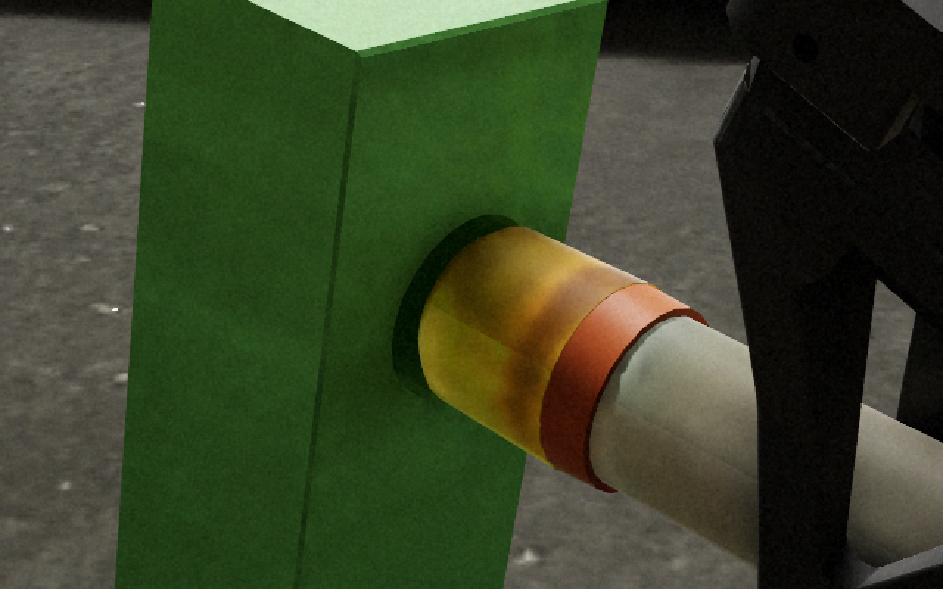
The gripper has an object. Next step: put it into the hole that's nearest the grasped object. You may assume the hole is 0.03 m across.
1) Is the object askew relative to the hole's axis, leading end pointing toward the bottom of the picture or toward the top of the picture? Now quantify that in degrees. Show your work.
Leading end at (474, 307)
50 mm back along its center line: (750, 455)
If it were straight, that would be at (750, 458)
The difference has a component of 2.8 px toward the top of the picture
At about 7.55 px/mm, that's 2.8 / 7.55 = 0.4 mm
Its tail end leans asin(0.4 / 50) = 0° that way
=> 0°
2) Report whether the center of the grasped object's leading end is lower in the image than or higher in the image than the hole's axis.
Higher
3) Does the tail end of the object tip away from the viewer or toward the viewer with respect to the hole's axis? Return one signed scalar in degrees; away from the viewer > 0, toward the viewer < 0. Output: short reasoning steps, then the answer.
If it were straight, the object would be seen about 57° from end-on
It's seen about 56° from end-on
Its tail end leans 57 - 56 = 1° toward the viewer, so its leading end points away from the viewer
=> -1
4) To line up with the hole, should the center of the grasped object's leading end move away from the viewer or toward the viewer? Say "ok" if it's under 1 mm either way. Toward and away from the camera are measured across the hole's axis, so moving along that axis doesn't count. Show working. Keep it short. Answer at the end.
Leading end at (474, 307), hole at (463, 307)
Gap along the axis ≈ 2.9 mm
Pushed straight in, it lands at (459, 299)
Its miss has a component of 7.0 px toward the viewer
Scale that way ≈ 3.74 px/mm
Offset = 7.0 / 3.74 = 1.9 mm
=> Away
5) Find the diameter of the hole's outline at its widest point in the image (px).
202 px
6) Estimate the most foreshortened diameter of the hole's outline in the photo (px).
112 px
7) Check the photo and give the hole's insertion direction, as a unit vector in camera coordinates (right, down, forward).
[-0.73, -0.40, 0.55]
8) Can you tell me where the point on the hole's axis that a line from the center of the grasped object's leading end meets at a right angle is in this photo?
(477, 315)
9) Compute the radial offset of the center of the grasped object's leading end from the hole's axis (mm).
2.0 mm
